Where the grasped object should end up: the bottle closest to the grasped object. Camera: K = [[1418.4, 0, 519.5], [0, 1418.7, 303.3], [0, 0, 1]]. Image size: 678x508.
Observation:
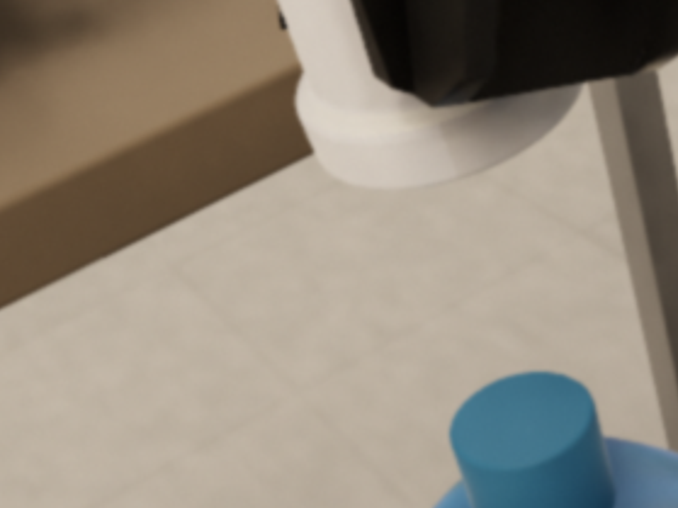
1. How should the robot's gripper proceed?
Tilt the grasped object's upper end 4 deg right and 3 deg away from the camera, pivoting on its lower end. Shift the grasped object 1.8 mm left. Then slide it straight on.
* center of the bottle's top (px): (520,416)
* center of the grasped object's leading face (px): (450,107)
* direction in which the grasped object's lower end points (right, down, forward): [0.28, 0.75, 0.60]
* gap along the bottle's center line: 35.4 mm
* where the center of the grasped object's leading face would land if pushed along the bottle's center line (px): (535,407)
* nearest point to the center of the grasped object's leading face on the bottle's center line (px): (432,116)
